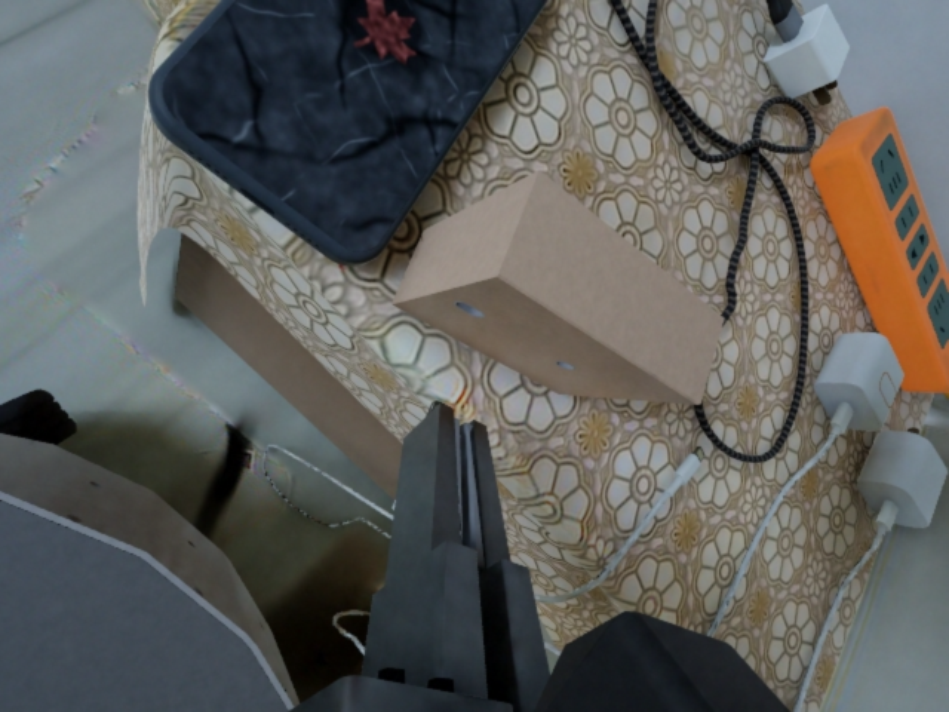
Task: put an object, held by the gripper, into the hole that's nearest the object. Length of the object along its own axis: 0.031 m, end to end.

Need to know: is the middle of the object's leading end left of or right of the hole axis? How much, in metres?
0.0032 m right

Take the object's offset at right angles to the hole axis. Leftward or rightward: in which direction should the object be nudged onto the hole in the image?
Leftward

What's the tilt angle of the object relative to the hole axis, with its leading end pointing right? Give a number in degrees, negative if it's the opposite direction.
1

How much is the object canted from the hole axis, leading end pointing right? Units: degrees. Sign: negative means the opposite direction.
1

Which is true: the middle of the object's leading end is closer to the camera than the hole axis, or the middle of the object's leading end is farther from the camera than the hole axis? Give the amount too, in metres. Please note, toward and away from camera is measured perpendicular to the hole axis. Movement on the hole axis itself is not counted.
0.0018 m closer

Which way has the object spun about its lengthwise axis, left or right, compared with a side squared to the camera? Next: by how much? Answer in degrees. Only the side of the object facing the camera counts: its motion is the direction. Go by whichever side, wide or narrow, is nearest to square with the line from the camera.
27° right

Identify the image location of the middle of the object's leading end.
(444, 403)

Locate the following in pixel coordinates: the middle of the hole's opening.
(469, 309)

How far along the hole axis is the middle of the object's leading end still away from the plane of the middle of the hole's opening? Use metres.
0.0283 m

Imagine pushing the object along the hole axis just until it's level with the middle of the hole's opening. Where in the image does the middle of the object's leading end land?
(480, 311)
